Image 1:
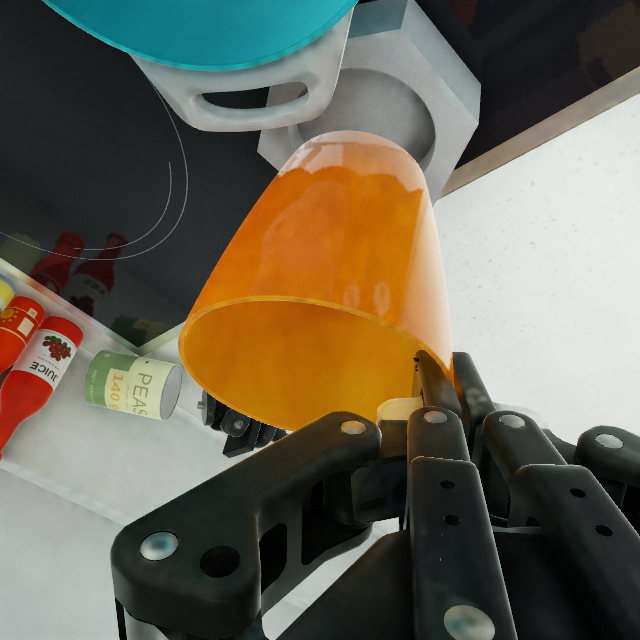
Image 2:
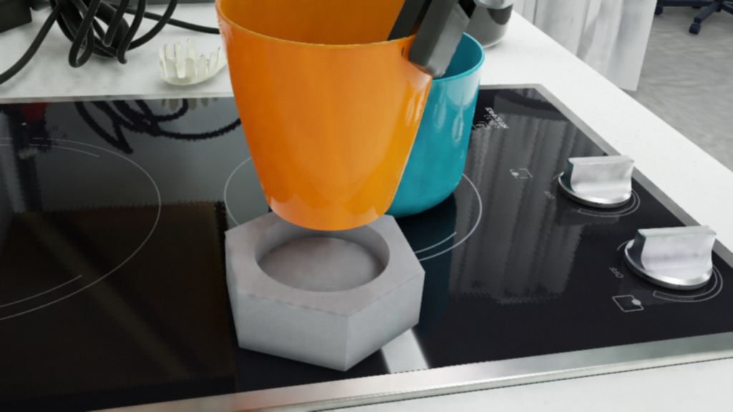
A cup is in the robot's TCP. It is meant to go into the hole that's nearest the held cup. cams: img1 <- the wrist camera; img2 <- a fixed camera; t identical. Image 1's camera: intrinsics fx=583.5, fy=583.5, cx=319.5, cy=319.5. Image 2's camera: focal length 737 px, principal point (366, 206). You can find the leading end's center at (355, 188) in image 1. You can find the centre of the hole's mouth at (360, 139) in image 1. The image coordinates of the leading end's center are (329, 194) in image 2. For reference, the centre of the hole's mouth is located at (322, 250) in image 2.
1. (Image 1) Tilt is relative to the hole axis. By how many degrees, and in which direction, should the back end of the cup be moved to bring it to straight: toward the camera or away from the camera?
4°, toward the camera
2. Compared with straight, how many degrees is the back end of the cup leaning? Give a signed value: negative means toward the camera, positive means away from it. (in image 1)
+4°
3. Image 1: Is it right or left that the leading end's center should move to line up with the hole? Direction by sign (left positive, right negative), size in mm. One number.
3
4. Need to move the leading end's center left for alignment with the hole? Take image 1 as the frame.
Yes
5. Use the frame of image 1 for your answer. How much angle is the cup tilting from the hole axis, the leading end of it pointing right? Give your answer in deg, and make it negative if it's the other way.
-1
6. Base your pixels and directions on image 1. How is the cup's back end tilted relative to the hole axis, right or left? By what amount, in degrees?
1 deg right
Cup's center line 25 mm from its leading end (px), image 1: (343, 240)
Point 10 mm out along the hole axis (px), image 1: (356, 154)
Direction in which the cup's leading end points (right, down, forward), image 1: [0.19, -0.81, 0.55]
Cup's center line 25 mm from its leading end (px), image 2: (330, 139)
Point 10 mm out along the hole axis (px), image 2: (323, 230)
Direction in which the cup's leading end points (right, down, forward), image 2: [-0.03, 0.82, 0.57]
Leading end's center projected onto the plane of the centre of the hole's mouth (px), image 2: (327, 253)
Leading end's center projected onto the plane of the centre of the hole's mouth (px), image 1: (367, 141)
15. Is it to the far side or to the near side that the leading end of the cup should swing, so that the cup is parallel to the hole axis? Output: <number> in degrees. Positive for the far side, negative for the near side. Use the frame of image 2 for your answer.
-4
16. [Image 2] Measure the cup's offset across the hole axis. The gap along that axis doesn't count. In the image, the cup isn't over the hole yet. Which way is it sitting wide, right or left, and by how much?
Right, 2 mm
